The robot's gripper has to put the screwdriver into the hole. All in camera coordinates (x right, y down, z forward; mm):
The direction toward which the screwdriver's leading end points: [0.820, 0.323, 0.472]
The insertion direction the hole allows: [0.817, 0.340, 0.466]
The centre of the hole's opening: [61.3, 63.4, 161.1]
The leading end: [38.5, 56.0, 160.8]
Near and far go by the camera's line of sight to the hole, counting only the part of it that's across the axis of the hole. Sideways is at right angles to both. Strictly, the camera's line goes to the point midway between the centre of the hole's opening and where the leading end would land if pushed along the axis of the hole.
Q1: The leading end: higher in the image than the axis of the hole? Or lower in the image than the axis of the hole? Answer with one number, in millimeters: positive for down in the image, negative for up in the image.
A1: -1.6

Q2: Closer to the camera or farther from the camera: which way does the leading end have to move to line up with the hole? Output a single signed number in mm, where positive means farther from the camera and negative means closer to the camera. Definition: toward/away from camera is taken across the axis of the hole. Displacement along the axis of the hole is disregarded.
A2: -11.0

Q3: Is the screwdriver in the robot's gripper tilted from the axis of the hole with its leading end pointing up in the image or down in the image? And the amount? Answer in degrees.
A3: Up, 1°
